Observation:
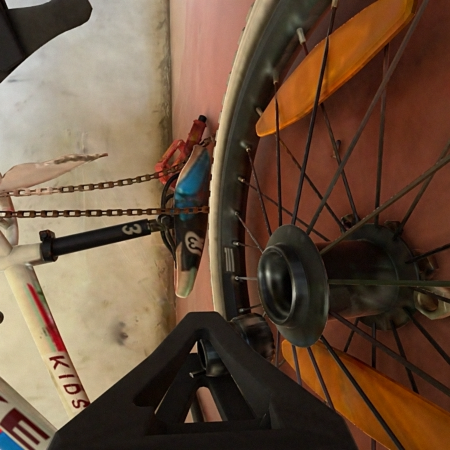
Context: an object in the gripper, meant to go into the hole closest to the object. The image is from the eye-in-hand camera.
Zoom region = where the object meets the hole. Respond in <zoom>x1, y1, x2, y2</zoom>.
<zoom>70, 170, 350, 450</zoom>
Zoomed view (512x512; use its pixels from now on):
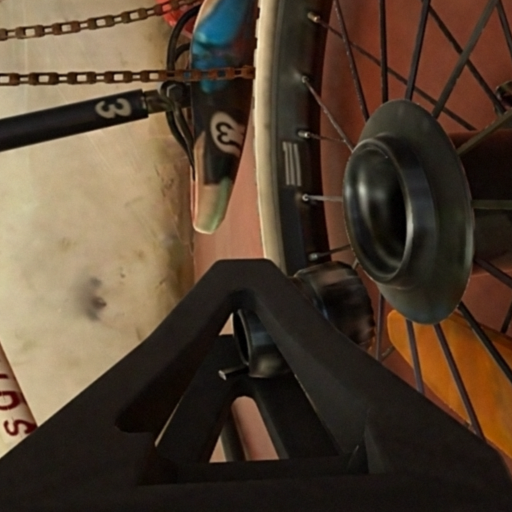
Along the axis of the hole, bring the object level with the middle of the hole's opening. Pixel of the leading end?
(377, 301)
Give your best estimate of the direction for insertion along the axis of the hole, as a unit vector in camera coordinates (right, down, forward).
[0.95, -0.03, 0.31]
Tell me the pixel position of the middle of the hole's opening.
(371, 211)
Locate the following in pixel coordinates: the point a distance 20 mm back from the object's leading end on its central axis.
(283, 325)
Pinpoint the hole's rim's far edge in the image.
(345, 218)
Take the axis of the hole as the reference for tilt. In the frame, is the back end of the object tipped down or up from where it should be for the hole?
down
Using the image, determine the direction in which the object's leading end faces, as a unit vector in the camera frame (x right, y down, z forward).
[0.93, -0.12, 0.36]
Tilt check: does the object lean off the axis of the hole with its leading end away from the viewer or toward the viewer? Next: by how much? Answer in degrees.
1° away
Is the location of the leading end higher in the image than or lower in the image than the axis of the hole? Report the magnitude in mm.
23 mm lower
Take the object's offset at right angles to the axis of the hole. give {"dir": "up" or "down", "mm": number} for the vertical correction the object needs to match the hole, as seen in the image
{"dir": "up", "mm": 23}
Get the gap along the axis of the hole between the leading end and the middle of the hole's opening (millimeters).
7
